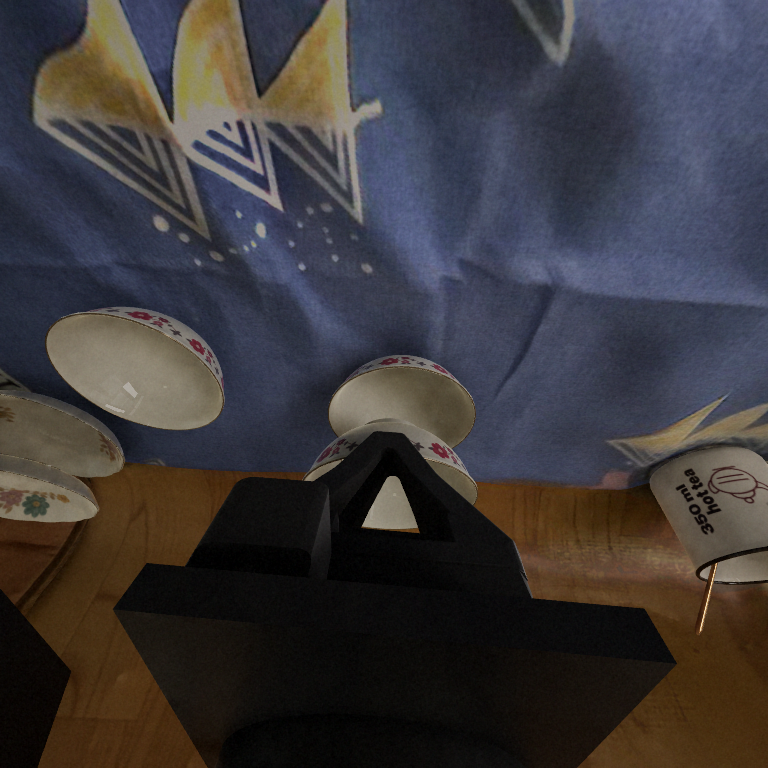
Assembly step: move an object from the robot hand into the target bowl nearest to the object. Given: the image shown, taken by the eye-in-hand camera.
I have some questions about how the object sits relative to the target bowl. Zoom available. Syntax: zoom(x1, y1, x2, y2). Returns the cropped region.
zoom(250, 280, 560, 590)
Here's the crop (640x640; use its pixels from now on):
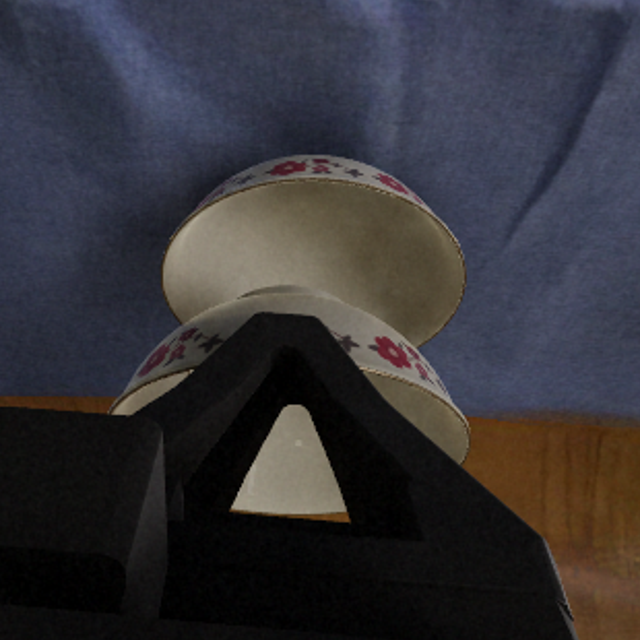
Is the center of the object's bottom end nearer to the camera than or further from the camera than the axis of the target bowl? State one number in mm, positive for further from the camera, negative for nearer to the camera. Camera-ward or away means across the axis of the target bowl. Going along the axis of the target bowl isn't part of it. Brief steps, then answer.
Leading end at [289, 324], target bowl at [311, 291]
Gap along the axis ≈ 12.2 mm
Pushed straight in, it lands at [290, 291]
Its miss has a component of 0.5 px further from the camera
Scale that way ≈ 2.1 px/mm
Offset = 0.5 / 2.1 = 0.2 mm
=> +0.2
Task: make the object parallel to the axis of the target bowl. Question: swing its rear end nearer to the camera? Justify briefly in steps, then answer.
Leading end at [289, 324]
30 mm back along its center line: [286, 422]
If it were straight, that would be at [286, 419]
The difference has a component of 3.1 px further from the camera
At about 1.93 px/mm, that's 3.1 / 1.93 = 1.6 mm
Its rear end leans asin(1.6 / 30) = 3° that way, so its leading end points nearer to the camera
=> yes
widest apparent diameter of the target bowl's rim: 293 px
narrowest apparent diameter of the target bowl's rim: 188 px
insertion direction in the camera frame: [0.04, -0.70, 0.71]
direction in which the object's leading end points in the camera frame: [0.03, -0.74, 0.67]
